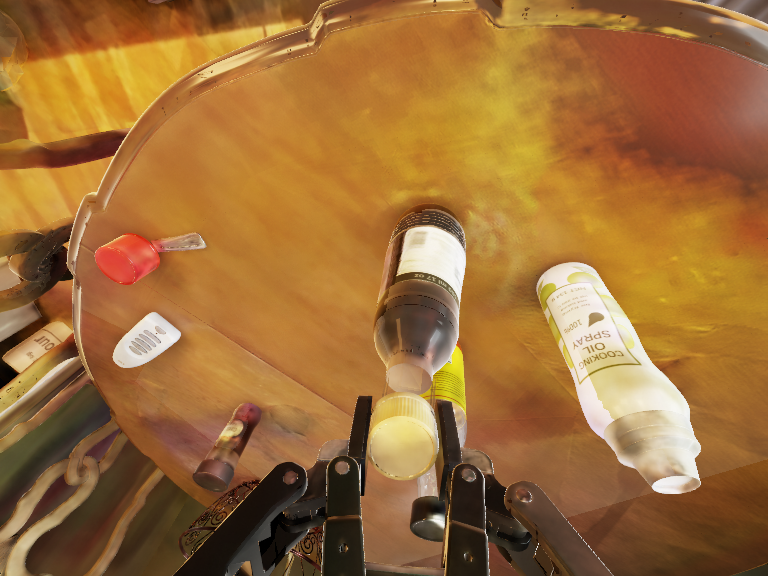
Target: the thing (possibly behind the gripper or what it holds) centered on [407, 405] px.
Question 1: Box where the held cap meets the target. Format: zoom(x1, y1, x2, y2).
zoom(340, 360, 480, 500)
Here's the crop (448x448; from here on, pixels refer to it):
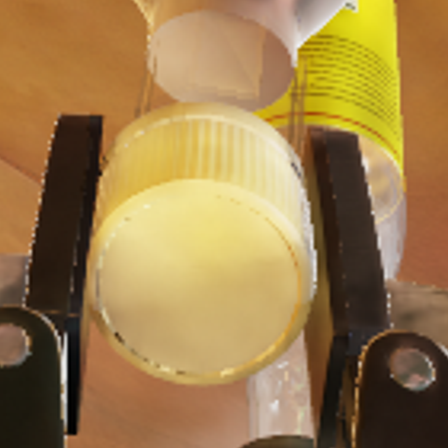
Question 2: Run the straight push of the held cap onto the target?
Not yet. Swing the held cap's tail end 3.8 deg left and 21.0 deg to the far side, pivoting on its leading end. Move the held cap 1.3 mm right and 3.2 mm to the near side. Then slide it straight on.
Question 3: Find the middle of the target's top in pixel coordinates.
(215, 144)
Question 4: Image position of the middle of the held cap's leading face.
(200, 200)
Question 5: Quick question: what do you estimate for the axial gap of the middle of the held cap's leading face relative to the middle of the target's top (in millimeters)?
8.2 mm
